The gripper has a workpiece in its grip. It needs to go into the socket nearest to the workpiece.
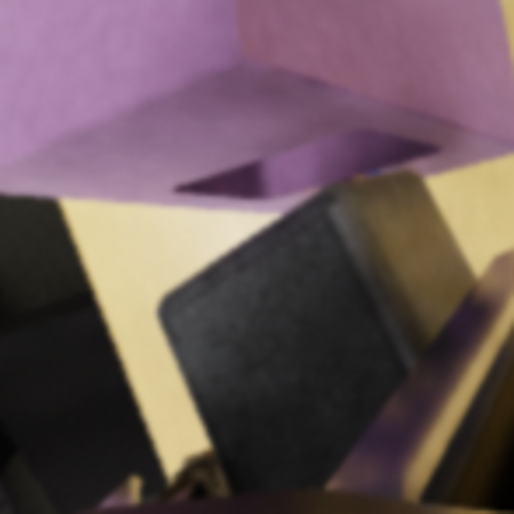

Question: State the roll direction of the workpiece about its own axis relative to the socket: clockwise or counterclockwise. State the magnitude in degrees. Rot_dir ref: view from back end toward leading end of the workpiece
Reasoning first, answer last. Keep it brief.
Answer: Across its leading end, its midline runs from (203, 280) to (377, 169)
Matched to the socket, that would run from (203, 280) to (376, 169)
So it's rolled about 0°
Answer: 0°
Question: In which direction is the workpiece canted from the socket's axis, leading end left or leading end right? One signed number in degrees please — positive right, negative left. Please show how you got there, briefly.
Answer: Leading end at (283, 229)
30 mm back along its center line: (355, 377)
If it were straight, that would be at (301, 395)
The difference has a component of 55.2 px right
At about 5.6 px/mm, that's 55.2 / 5.6 = 9.9 mm
Its back end leans asin(9.9 / 30) = 19° that way, so its leading end points left
Answer: -19
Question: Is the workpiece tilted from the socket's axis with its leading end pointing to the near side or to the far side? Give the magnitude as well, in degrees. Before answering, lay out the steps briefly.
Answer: If it were straight, the workpiece would be seen about 81° from end-on
It's seen about 82° from end-on
Its back end leans 82 - 81 = 1° to the far side, so its leading end points to the near side
Answer: near side, 1°
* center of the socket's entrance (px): (307, 170)
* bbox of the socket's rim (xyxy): [163, 126, 450, 201]
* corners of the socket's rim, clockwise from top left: (163, 191), (360, 126), (450, 149), (269, 201)
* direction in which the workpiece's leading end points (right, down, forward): [-0.46, -0.86, 0.21]
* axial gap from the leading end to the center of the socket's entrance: 13.8 mm
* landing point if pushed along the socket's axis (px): (275, 159)
